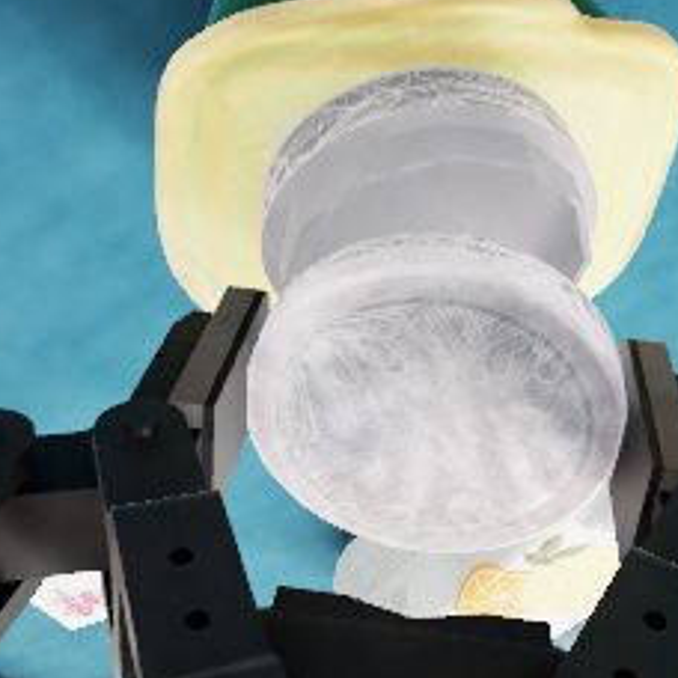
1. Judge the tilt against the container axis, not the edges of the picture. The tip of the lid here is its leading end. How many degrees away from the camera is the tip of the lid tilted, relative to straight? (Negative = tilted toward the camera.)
15°
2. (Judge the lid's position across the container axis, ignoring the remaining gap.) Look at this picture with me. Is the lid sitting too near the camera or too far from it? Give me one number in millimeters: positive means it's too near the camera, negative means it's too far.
-6.9 mm
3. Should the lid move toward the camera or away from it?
toward
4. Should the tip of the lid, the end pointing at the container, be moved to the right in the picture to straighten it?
No
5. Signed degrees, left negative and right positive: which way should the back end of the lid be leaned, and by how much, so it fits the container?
+12°
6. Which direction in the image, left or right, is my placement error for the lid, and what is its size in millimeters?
Left, 4.9 mm
